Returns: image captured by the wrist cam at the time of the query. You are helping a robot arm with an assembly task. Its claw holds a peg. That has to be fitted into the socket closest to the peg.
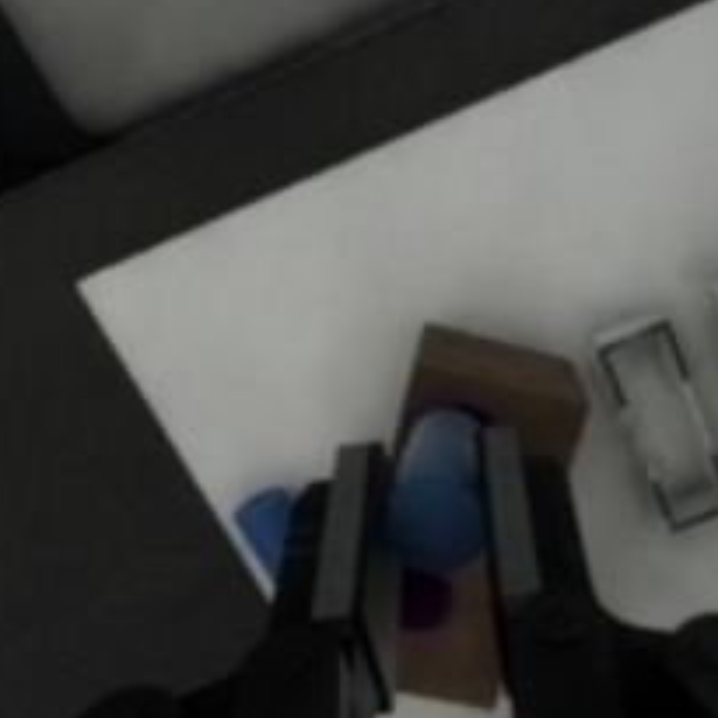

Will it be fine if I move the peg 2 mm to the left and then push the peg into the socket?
No. That move goes the wrong way. Tilt the peg's tail end 6° away from the viewer, pivoting on its leading end. Shift the peg 2 mm to the right. Then push it straight in.
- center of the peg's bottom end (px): [448, 445]
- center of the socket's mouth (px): [459, 441]
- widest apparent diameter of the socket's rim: 78 px
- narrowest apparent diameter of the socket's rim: 74 px
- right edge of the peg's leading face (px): [486, 448]
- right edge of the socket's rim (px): [499, 444]
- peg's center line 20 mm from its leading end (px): [443, 472]
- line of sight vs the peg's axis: 15°
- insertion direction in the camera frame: [-0.07, -0.33, 0.94]
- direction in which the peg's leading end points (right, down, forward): [-0.06, -0.23, 0.97]
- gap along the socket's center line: 4 mm
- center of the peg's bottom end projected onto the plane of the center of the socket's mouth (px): [448, 438]
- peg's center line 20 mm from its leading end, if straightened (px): [444, 482]
